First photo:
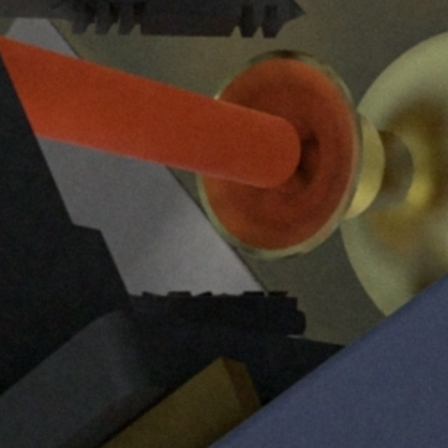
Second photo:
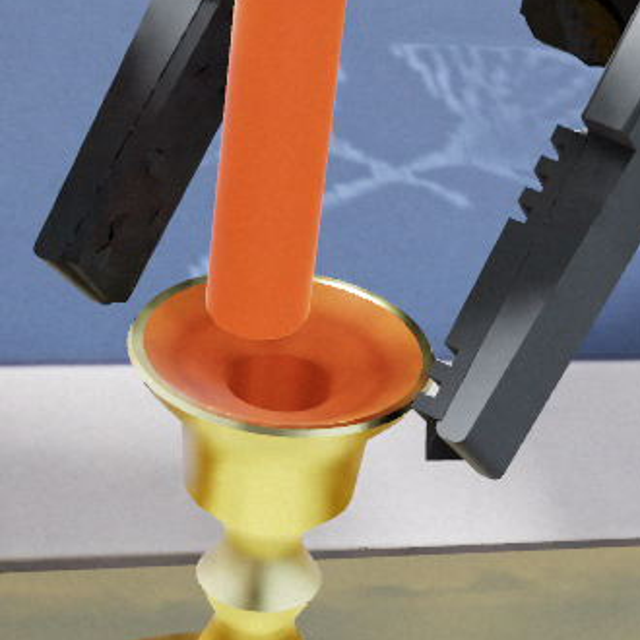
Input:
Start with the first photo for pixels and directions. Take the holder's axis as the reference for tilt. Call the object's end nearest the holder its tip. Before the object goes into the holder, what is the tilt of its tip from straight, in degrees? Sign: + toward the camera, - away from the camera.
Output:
-2°

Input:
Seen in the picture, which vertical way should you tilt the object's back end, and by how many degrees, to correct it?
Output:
Down, 3°

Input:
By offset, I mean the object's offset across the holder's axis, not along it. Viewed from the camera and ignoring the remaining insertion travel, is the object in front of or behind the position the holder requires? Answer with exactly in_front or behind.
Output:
in_front

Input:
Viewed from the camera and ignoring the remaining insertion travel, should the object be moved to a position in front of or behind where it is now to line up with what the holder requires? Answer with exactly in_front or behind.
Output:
behind
